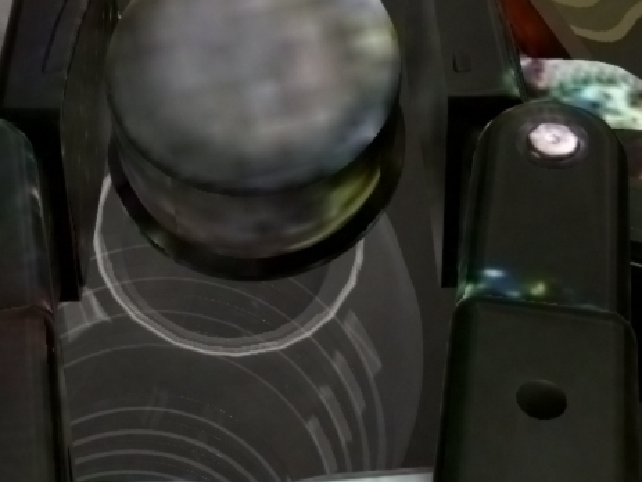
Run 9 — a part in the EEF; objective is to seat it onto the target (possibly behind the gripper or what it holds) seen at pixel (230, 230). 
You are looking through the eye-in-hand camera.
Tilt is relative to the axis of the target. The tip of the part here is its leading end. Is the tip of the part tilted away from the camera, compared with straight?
Yes
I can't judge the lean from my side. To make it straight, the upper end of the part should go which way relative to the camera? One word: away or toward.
away
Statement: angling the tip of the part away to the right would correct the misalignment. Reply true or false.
false
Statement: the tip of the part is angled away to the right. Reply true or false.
true
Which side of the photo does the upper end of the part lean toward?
The left.
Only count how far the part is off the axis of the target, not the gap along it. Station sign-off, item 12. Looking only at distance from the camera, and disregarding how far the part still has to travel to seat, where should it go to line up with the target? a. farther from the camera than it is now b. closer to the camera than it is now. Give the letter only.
a
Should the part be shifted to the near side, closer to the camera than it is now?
No
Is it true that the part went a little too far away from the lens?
No
